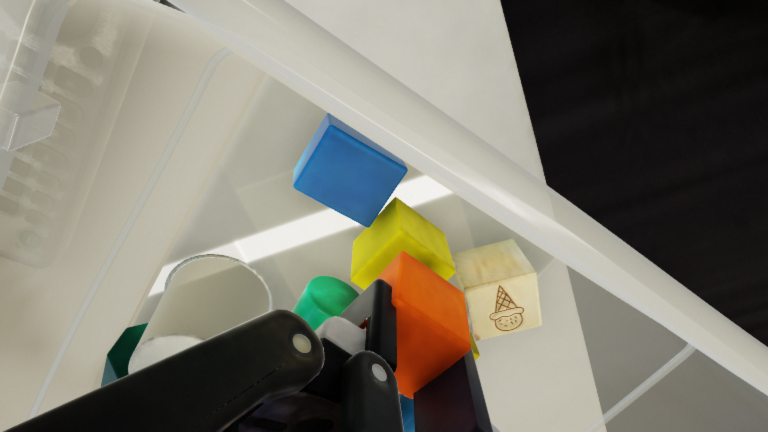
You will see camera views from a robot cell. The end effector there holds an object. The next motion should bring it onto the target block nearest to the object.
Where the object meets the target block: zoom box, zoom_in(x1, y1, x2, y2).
zoom_in(320, 170, 510, 360)
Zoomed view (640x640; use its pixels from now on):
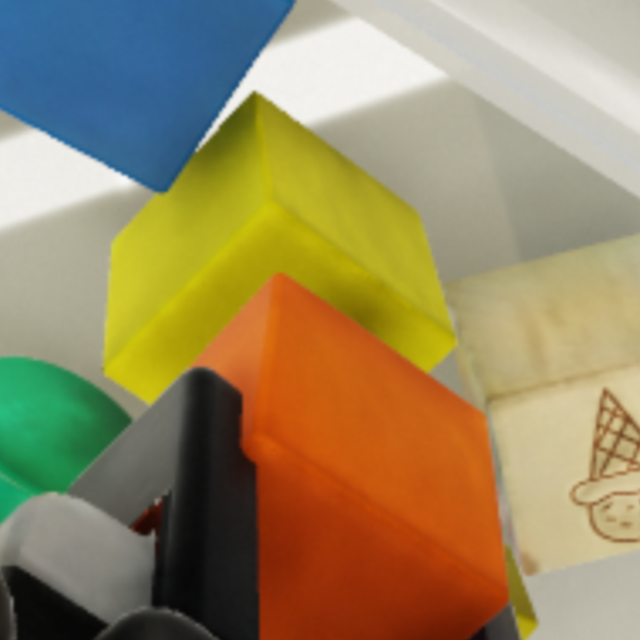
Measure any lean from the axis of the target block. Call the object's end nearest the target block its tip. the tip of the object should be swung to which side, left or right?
left
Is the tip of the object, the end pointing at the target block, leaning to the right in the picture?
Yes
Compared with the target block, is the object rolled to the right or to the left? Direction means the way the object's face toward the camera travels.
left
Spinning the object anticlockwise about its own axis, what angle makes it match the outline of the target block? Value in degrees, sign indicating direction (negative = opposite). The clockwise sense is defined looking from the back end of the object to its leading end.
-4
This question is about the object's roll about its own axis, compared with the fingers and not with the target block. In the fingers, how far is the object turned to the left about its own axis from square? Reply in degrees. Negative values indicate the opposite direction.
5
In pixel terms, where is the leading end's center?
x=298, y=430
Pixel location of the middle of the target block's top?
x=283, y=361
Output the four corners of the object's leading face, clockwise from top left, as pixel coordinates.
x=278, y=264, x=493, y=411, x=316, y=577, x=110, y=447
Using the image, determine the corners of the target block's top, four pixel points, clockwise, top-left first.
x=269, y=200, x=465, y=345, x=295, y=505, x=99, y=377
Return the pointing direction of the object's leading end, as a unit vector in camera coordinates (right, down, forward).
[0.07, -0.44, 0.89]
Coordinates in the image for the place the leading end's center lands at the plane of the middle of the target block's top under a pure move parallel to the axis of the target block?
x=285, y=361
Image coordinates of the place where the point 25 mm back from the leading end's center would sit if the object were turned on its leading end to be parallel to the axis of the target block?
x=328, y=597
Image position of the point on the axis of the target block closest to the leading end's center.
x=295, y=430
